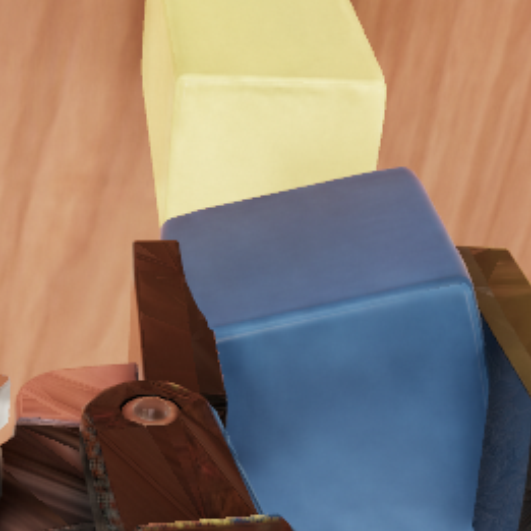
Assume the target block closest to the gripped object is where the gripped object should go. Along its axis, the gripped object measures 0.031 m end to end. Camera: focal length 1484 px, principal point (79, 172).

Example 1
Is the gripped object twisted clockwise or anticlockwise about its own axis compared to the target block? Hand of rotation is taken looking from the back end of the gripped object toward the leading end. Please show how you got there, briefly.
Across its leading end, its midline runs from (180, 327) to (432, 275)
Matched to the target block, that would run from (177, 296) to (432, 306)
So it's rolled about 16° anticlockwise
So: anticlockwise
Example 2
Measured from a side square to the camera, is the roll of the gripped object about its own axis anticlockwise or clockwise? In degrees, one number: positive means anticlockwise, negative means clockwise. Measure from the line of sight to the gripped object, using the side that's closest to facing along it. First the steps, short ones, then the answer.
Across its leading end, its midline runs from (180, 327) to (432, 275)
Square to the camera, that would run from (182, 333) to (430, 268)
So it's rolled about 4° clockwise
So: -4
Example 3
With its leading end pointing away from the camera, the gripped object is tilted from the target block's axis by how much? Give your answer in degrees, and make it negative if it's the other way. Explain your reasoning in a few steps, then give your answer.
If it were straight, the gripped object would be seen about 36° from end-on
It's seen about 28° from end-on
Its back end leans 36 - 28 = 8° nearer to the camera, so its leading end points further from the camera
So: 8
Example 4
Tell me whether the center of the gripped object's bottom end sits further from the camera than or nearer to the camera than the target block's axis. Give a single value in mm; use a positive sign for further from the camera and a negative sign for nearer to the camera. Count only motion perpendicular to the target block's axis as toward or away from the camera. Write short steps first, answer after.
Leading end at (305, 301), target block at (273, 174)
Gap along the axis ≈ 34.1 mm
Pushed straight on, it lands at (268, 160)
Its miss has a component of 14.8 px nearer to the camera
Scale that way ≈ 6.24 px/mm
Offset = 14.8 / 6.24 = 2.4 mm
So: -2.4
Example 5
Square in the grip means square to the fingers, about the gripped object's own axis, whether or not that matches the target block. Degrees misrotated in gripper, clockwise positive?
-15°
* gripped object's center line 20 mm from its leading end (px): (329, 388)
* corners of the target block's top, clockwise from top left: (175, 76), (392, 82), (363, 265), (161, 260)
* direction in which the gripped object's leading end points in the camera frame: [0.01, -0.38, 0.93]
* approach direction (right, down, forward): [-0.02, -0.49, 0.87]
